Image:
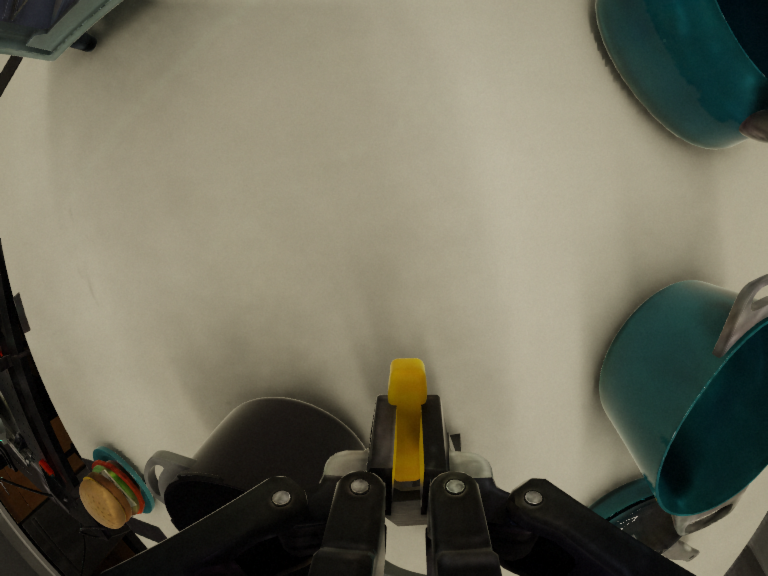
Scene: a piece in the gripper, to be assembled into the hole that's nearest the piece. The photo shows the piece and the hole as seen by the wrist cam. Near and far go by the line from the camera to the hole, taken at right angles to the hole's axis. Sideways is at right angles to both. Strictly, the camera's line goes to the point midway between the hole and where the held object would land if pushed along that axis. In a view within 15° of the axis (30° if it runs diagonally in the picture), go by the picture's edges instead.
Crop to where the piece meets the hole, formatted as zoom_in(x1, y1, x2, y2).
zoom_in(290, 370, 440, 520)
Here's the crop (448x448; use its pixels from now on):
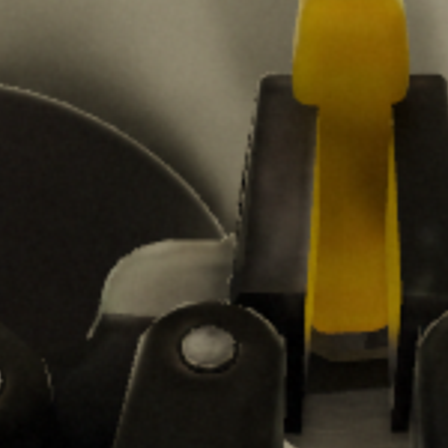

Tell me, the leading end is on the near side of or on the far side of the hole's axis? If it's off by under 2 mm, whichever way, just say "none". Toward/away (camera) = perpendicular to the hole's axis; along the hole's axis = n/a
none

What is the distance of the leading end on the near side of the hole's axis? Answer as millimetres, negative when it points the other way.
0.4

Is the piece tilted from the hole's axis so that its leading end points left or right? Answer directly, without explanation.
left

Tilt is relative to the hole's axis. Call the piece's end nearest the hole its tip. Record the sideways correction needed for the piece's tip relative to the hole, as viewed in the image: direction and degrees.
Right, 22°

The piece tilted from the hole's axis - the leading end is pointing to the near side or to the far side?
near side

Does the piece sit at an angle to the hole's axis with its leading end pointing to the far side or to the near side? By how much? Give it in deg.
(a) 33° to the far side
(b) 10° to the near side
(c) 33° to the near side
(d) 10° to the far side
b
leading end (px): (348, 311)
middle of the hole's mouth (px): (367, 300)
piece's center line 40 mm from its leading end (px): (349, 85)
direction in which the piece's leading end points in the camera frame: [0.03, 0.95, 0.32]
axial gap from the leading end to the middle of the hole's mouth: 1.6 mm
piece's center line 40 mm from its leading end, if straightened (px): (253, 184)
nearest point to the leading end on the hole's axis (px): (365, 296)
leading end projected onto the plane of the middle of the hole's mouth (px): (350, 314)
